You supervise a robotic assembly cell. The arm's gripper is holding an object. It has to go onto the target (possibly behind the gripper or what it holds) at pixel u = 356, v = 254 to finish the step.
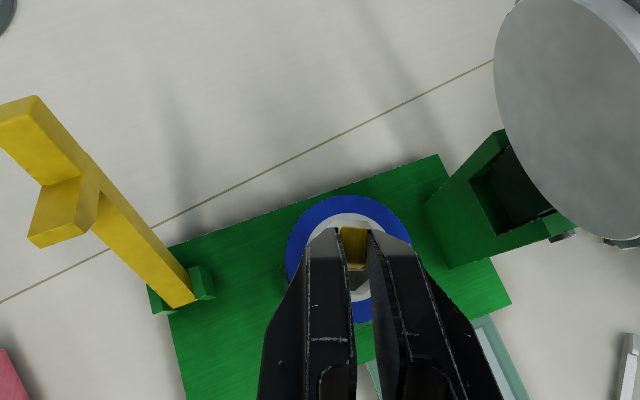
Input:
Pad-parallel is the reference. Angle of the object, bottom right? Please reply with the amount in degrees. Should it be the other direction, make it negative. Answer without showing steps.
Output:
0
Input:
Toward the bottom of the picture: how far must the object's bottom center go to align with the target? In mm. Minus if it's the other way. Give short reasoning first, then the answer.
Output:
Bottom at [351, 249], target at [356, 254]
Gap along the axis ≈ 31.9 mm
Pushed straight on, it lands at [345, 263]
Its miss has a component of 8.3 px toward the bottom of the picture
Scale that way ≈ 2.6 px/mm
Offset = 8.3 / 2.6 = 3.2 mm
So: -3.2
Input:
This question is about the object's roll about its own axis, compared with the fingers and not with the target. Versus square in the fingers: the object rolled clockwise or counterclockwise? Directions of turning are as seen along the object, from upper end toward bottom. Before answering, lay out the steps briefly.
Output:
Across its bottom, its midline runs from [338, 248] to [364, 251]
Square in the fingers, that would run from [338, 250] to [364, 249]
So it's rolled about 7° clockwise
So: clockwise
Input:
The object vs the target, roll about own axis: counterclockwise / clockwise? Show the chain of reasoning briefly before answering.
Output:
Across its bottom, its midline runs from [338, 248] to [364, 251]
Matched to the target, that would run from [338, 249] to [364, 249]
So it's rolled about 6° clockwise
So: clockwise
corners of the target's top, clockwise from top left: [346, 240], [366, 240], [367, 269], [346, 269]
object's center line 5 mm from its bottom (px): [352, 246]
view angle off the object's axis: 11 deg
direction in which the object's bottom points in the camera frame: [0.01, 0.30, 0.95]
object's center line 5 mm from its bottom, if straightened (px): [352, 247]
